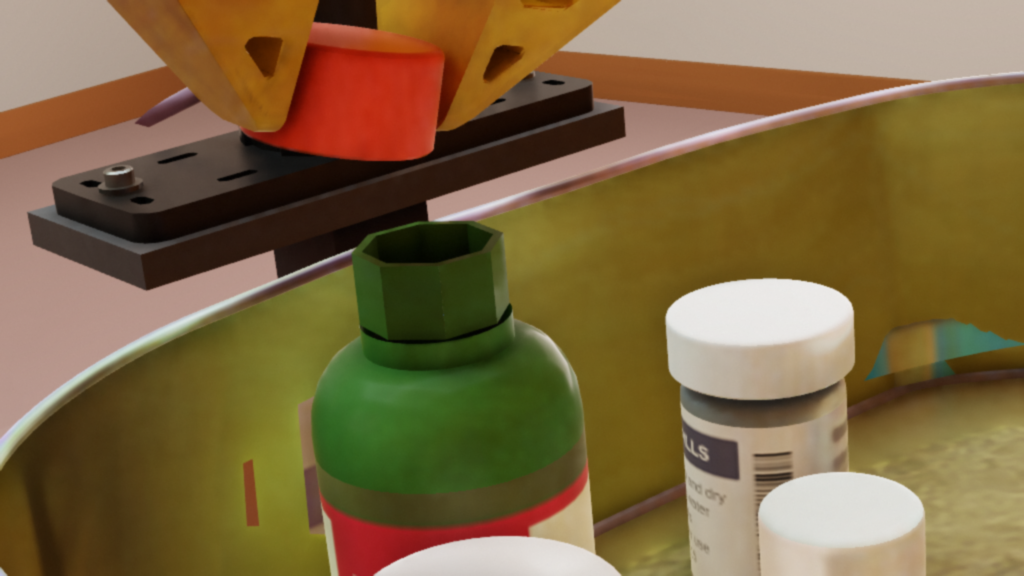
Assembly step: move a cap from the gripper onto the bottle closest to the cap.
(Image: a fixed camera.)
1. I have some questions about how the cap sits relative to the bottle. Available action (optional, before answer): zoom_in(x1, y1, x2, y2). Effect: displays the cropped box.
zoom_in(110, 0, 650, 540)
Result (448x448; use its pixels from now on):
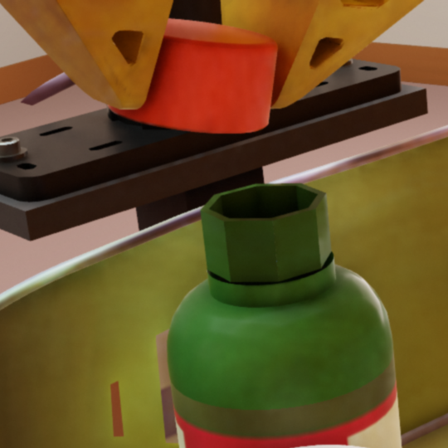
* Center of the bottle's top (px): (264, 200)
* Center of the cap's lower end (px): (188, 116)
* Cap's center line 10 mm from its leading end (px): (194, 57)
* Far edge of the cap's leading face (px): (187, 101)
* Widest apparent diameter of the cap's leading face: 161 px
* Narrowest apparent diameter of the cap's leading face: 30 px
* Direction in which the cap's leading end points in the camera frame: [-0.13, 0.96, 0.25]
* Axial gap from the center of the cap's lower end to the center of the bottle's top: 16.7 mm
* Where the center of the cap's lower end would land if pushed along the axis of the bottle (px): (200, 209)
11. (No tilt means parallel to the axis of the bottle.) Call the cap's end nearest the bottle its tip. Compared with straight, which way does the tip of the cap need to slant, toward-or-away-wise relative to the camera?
Away from the camera
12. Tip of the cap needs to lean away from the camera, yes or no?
Yes
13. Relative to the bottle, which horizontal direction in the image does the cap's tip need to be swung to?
Right
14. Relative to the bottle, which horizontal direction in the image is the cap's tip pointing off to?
Left
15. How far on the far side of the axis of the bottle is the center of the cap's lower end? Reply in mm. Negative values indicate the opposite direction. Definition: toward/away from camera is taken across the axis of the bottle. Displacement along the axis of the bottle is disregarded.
-0.5
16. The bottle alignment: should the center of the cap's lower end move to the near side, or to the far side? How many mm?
Far side, 0.5 mm
